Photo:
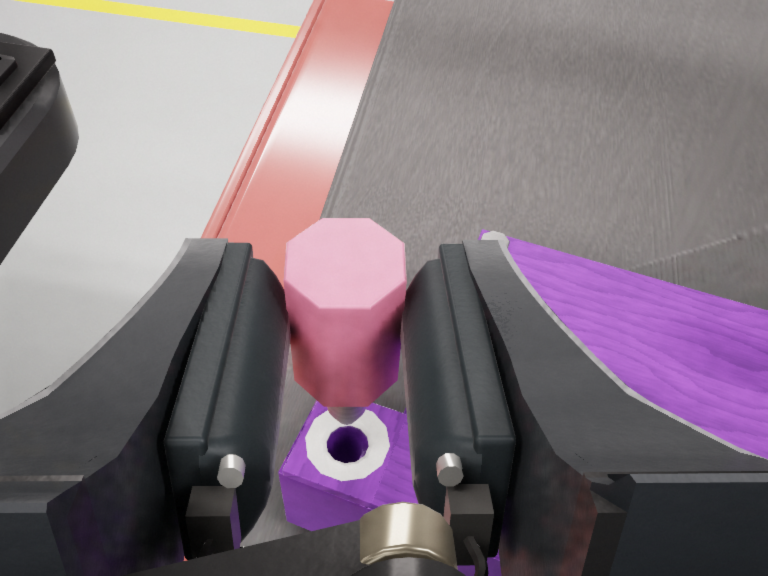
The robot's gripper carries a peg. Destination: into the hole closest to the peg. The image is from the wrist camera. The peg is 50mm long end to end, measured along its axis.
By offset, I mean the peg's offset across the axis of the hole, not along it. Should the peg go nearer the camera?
No
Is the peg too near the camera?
Yes
